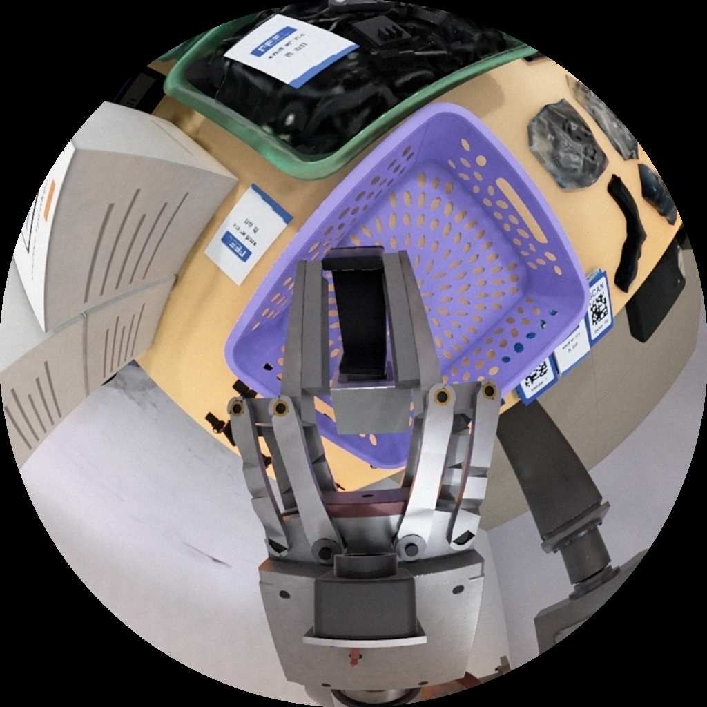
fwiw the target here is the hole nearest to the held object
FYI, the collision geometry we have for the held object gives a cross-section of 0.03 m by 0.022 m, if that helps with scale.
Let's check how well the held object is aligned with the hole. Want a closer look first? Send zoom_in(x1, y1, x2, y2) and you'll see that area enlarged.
zoom_in(260, 230, 490, 460)
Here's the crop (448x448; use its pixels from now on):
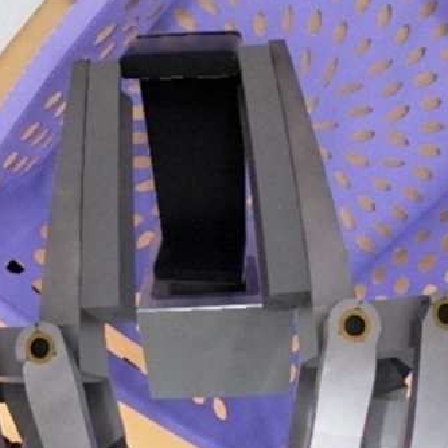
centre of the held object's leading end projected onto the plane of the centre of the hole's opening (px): (203, 283)
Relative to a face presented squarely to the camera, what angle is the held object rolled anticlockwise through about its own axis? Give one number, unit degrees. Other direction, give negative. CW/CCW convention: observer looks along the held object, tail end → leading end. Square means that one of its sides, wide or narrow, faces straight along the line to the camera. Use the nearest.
-10
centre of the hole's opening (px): (205, 276)
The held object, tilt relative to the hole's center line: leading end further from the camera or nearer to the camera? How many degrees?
further, 12 degrees
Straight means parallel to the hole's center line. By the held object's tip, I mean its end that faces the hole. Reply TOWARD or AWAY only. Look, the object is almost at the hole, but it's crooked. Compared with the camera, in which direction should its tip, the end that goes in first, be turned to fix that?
TOWARD
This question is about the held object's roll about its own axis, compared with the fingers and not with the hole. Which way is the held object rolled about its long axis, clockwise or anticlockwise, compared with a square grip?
clockwise
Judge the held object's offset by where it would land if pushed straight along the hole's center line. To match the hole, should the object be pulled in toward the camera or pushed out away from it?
Pushed out
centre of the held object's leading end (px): (202, 262)
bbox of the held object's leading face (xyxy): [153, 241, 247, 287]
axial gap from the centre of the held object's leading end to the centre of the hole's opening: 8.3 mm
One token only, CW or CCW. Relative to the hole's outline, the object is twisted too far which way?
CW
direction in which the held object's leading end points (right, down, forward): [0.09, 0.77, 0.63]
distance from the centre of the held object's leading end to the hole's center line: 4.8 mm
